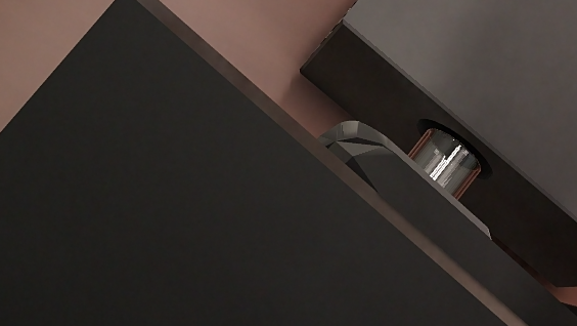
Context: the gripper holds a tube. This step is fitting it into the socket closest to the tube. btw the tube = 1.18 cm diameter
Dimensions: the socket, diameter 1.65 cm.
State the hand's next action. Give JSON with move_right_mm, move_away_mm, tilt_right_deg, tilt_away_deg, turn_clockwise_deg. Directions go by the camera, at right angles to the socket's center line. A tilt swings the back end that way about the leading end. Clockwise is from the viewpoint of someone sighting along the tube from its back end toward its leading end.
{"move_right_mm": -0.1, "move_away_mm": 0.2, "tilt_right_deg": 1, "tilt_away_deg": 0, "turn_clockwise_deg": 0}
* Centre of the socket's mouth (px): (454, 149)
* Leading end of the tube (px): (454, 150)
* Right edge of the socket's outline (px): (491, 177)
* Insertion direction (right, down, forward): [0.59, -0.76, 0.27]
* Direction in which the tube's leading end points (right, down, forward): [0.61, -0.75, 0.26]
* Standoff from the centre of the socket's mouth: 0.02 cm
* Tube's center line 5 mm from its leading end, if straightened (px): (437, 171)
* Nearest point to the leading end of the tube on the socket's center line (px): (453, 150)
